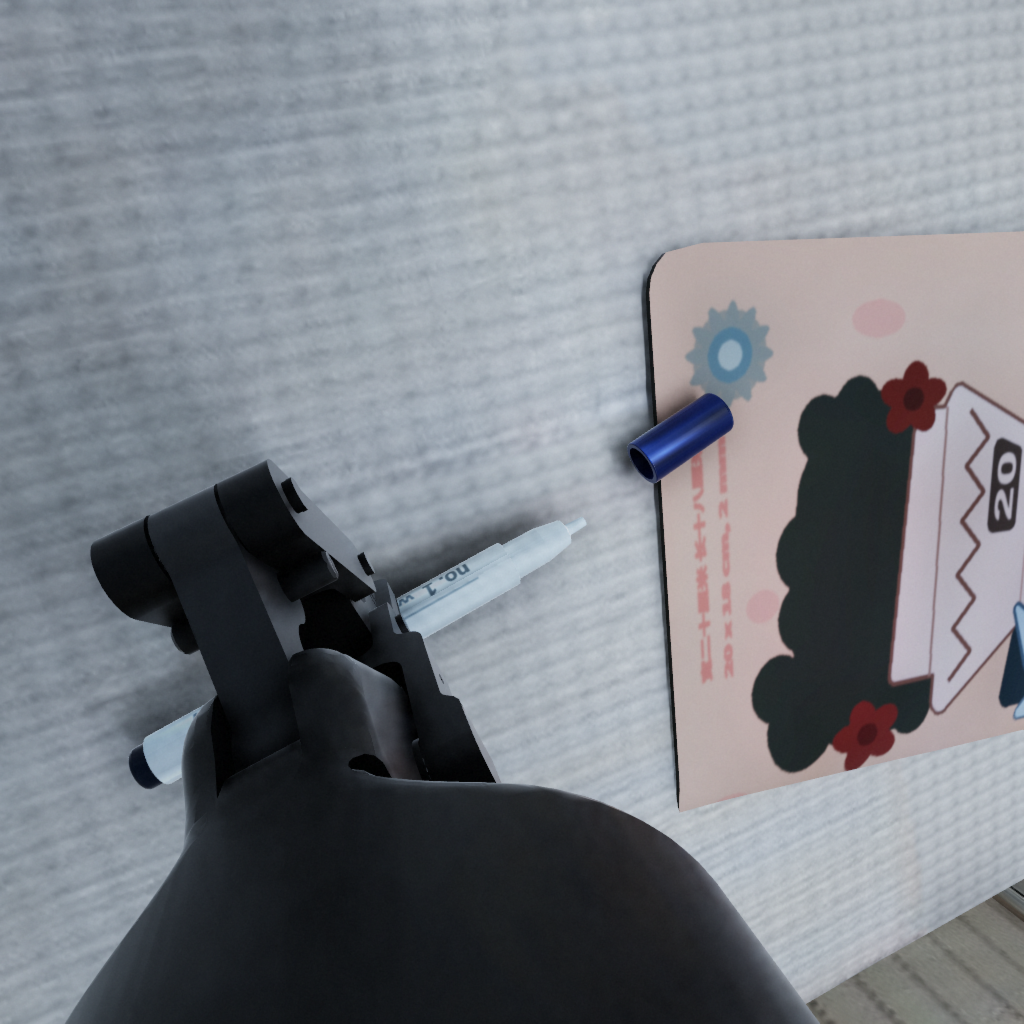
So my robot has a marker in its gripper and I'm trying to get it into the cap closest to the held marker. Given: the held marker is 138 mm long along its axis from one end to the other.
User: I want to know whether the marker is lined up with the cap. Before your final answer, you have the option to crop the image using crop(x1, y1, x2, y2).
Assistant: crop(480, 400, 700, 620)
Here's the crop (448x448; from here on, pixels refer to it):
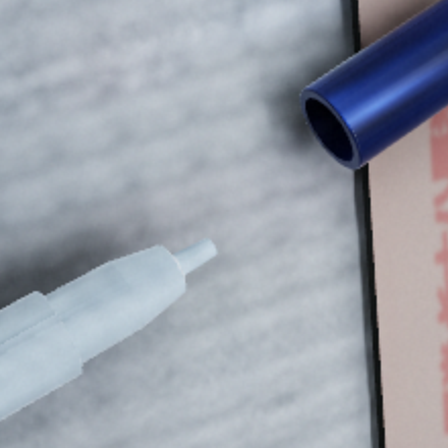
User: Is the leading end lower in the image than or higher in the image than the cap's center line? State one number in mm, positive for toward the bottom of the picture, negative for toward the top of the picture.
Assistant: 4.5
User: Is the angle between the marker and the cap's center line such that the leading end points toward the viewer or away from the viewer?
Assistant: away
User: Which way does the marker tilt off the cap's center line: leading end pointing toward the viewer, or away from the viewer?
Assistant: away
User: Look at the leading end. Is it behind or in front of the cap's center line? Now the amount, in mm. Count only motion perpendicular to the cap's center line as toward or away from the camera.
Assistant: in front, 2.5 mm
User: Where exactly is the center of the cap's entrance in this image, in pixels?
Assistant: (329, 129)
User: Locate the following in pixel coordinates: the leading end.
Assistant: (211, 246)
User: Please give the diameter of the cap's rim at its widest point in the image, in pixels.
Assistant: 75 px
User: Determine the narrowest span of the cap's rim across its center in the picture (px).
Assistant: 26 px
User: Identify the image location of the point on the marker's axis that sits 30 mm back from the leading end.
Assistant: (37, 344)
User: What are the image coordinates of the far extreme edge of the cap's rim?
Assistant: (318, 137)
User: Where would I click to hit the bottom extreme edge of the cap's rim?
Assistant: (350, 161)
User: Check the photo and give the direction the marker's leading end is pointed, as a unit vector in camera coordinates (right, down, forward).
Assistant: [0.86, -0.47, 0.21]
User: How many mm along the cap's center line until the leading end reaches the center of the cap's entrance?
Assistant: 26.1 mm
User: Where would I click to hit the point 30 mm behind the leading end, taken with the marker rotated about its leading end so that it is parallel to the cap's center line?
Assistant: (44, 360)
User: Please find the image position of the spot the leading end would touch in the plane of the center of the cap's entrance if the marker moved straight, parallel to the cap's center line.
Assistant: (350, 151)
